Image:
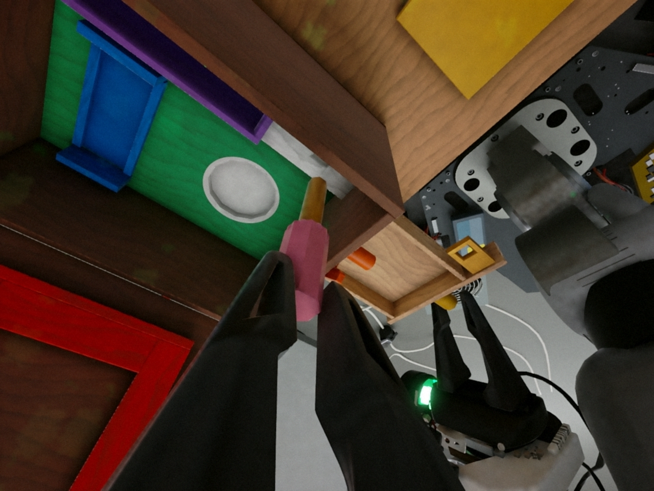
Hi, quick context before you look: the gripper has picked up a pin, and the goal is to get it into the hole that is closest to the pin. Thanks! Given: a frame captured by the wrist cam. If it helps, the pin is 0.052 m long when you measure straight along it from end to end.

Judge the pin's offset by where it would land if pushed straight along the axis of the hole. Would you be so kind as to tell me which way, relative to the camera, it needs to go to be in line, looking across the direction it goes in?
Away from the camera
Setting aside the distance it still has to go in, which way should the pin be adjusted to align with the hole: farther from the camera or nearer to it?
Farther
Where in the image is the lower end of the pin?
(318, 180)
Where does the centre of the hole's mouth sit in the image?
(324, 154)
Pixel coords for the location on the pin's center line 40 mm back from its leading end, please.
(301, 265)
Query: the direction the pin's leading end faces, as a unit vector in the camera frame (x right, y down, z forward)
[0.08, -0.67, 0.74]
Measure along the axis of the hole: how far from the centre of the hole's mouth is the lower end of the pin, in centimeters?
2.8 cm
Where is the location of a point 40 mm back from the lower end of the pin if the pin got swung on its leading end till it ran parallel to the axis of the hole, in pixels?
(303, 265)
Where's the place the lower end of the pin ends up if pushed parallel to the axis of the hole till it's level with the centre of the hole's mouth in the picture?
(324, 146)
